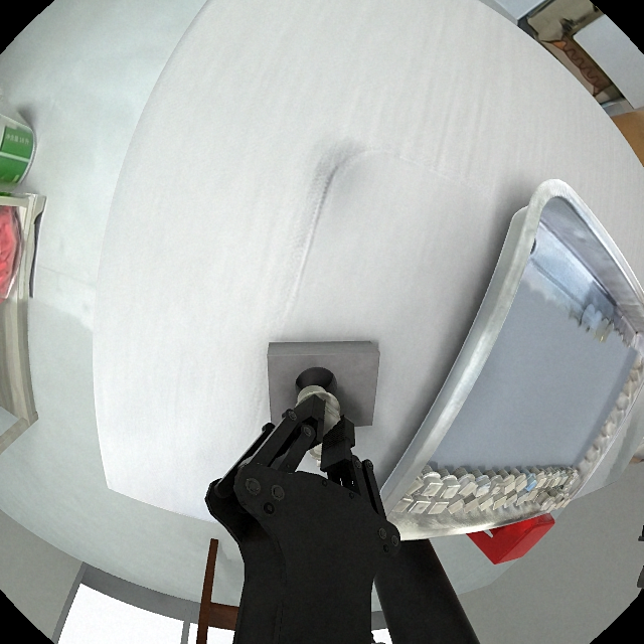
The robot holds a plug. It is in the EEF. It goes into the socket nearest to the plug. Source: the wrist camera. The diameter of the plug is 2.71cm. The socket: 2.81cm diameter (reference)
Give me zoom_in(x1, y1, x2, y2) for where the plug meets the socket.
zoom_in(240, 320, 350, 430)
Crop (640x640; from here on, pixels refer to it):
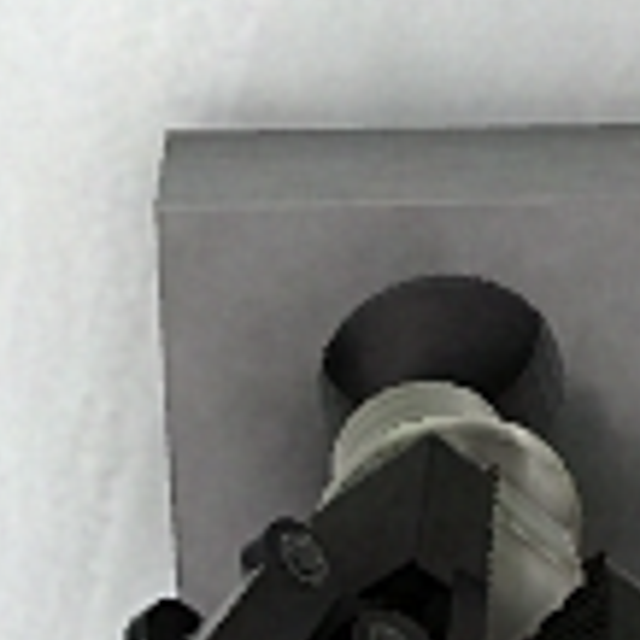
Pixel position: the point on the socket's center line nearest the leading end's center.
x=449, y=419
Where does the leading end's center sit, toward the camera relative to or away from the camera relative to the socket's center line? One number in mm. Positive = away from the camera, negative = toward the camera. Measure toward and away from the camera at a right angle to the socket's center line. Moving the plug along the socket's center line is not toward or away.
4
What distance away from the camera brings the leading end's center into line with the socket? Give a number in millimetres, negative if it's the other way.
-4
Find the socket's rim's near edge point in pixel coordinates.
x=419, y=276
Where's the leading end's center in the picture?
x=419, y=456
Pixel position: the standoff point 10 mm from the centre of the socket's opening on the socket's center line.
x=451, y=430
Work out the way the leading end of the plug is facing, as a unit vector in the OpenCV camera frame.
[-0.20, -0.25, 0.95]
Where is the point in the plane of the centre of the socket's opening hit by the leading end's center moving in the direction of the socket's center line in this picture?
x=413, y=423
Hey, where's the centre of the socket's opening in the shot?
x=441, y=388
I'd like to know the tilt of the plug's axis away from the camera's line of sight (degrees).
31°
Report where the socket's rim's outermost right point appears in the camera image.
x=564, y=362
